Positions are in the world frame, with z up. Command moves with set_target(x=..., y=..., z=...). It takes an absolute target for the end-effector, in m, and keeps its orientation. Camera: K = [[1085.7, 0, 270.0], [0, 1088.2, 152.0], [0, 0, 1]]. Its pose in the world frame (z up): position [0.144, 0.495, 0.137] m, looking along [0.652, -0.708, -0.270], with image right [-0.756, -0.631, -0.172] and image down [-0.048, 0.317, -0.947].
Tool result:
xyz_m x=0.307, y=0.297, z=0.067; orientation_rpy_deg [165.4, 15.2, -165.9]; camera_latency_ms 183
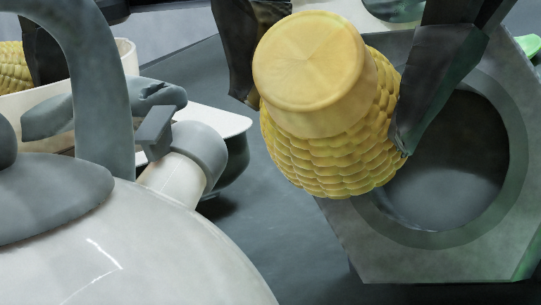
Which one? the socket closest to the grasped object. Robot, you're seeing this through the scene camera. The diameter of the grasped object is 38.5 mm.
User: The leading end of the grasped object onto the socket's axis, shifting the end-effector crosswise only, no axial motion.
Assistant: set_target(x=0.290, y=0.292, z=0.062)
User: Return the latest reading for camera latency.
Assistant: 183 ms
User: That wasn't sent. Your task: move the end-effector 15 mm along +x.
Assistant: set_target(x=0.322, y=0.297, z=0.067)
